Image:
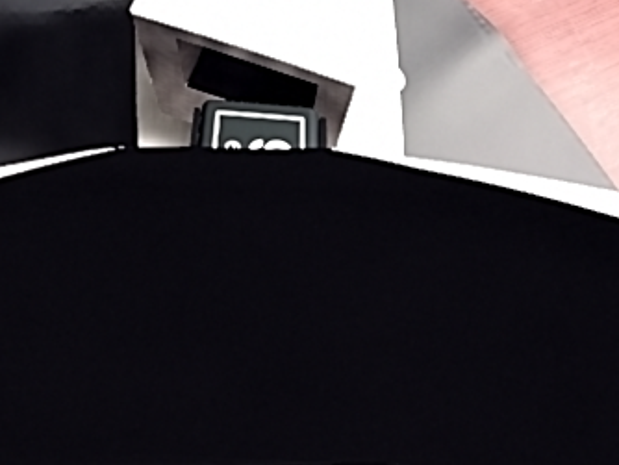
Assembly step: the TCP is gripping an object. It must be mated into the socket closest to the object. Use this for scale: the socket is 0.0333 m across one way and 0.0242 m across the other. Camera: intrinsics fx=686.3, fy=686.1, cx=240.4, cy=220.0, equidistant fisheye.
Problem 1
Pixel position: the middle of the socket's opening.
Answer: (246, 85)
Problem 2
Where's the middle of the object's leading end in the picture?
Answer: (258, 124)
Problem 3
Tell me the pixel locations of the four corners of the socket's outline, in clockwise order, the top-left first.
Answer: (176, 38), (318, 84), (309, 128), (185, 86)
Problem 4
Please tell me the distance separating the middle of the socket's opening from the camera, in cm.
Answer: 16.2 cm
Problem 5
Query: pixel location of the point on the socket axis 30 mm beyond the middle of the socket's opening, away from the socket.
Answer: (197, 199)
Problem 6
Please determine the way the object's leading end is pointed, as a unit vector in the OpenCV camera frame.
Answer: [0.05, -0.87, 0.50]
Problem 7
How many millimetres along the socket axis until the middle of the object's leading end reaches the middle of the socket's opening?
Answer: 8 mm
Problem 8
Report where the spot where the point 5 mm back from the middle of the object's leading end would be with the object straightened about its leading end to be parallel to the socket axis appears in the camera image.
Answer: (250, 142)
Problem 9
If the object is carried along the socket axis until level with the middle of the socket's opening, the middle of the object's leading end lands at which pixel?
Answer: (269, 96)
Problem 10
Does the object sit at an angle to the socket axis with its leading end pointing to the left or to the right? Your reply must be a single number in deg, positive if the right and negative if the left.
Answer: -15
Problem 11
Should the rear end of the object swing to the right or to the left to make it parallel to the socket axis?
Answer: left
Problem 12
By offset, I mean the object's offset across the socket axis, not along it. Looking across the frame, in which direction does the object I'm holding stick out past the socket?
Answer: To the right.
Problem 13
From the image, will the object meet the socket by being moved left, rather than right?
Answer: Yes
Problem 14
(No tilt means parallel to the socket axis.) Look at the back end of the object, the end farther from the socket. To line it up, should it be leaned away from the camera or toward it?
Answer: Away
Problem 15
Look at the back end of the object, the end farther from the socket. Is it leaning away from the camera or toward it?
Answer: Toward it
